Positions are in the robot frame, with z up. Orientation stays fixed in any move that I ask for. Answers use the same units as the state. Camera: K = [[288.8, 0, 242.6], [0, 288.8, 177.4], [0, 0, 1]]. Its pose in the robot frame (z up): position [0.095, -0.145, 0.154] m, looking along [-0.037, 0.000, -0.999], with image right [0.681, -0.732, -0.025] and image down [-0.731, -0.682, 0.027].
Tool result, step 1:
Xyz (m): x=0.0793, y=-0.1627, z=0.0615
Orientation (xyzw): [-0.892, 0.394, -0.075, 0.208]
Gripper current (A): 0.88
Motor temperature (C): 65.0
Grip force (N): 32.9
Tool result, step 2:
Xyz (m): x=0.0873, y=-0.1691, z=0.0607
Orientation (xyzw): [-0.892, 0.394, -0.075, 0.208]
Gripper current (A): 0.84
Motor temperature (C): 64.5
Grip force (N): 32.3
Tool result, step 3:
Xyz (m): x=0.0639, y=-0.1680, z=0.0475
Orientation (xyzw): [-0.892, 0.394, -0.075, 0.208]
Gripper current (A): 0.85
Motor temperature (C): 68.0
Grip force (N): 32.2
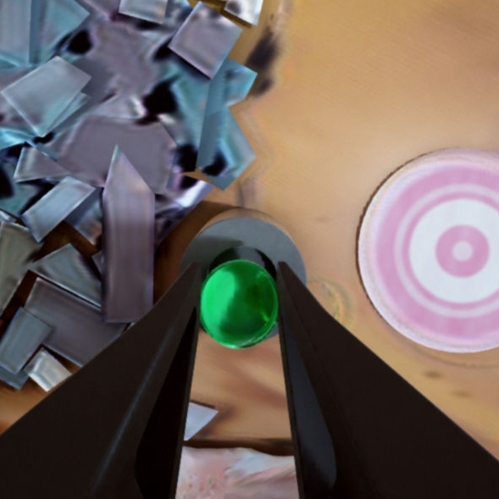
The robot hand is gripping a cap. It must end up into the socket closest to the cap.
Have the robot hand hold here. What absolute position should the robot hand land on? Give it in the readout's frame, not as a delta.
x=0.0639, y=-0.1680, z=0.0475
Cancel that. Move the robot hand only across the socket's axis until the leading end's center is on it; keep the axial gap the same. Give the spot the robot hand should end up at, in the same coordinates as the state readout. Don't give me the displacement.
x=0.0660, y=-0.1667, z=0.0475
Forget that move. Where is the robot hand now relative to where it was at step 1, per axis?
x=-0.0154, y=-0.0053, z=-0.0140
